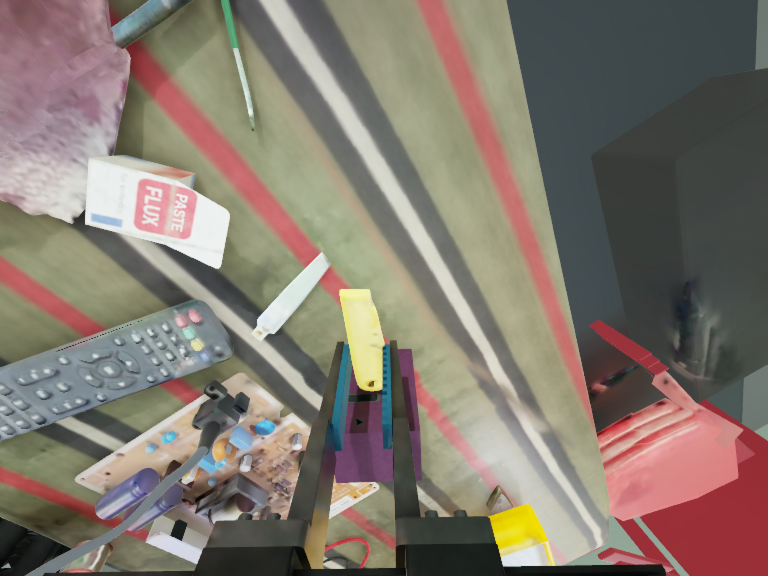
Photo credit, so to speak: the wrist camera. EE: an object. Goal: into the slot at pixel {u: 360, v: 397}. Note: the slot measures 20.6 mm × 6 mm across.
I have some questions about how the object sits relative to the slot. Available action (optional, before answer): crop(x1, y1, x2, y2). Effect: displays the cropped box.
crop(280, 260, 450, 430)
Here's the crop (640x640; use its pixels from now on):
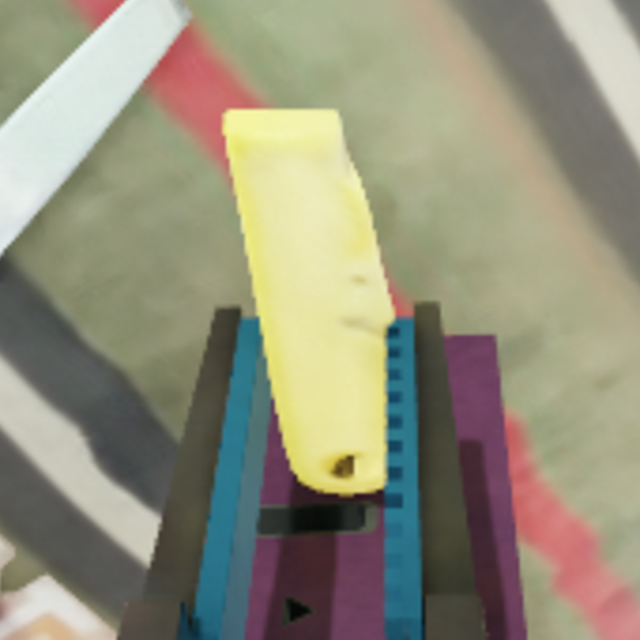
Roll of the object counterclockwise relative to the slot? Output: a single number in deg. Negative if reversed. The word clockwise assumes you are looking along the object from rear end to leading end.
1
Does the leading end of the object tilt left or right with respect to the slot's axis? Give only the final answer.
right
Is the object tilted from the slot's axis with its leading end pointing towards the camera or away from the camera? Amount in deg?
20° away
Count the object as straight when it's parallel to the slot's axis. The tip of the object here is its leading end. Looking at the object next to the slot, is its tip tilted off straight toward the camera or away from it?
Its tip is tilted off away from the camera.
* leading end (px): [352, 485]
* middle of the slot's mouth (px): [304, 519]
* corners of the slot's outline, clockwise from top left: [245, 508], [365, 503], [364, 530], [241, 535]
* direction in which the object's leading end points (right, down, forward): [0.06, 0.69, 0.72]
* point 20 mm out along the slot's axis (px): [291, 427]
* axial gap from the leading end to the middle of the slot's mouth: 6.5 mm
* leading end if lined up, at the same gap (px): [300, 490]
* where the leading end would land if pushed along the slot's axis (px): [355, 514]
